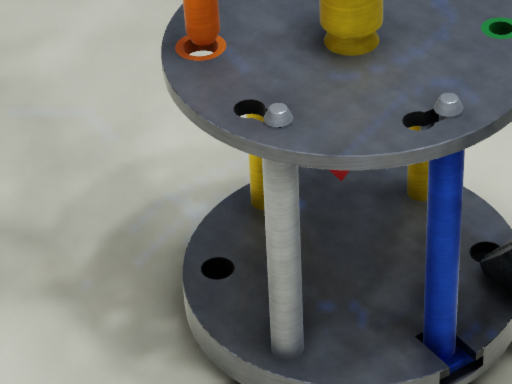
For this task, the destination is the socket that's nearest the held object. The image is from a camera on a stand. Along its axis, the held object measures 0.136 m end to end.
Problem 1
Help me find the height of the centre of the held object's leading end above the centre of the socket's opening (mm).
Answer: 4.7 mm

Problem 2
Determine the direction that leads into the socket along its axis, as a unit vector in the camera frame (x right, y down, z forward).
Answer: [0.04, 0.78, 0.62]

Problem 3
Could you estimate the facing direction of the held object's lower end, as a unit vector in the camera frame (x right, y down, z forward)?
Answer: [0.05, 0.78, 0.63]

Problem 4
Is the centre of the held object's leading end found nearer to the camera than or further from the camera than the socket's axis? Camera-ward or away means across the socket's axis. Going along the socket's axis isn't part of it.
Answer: nearer

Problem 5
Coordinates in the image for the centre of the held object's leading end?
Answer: (203, 38)

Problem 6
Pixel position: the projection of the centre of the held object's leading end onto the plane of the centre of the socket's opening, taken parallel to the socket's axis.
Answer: (204, 50)

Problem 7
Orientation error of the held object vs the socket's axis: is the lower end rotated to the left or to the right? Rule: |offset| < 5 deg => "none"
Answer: none

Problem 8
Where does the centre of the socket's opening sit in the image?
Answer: (200, 46)
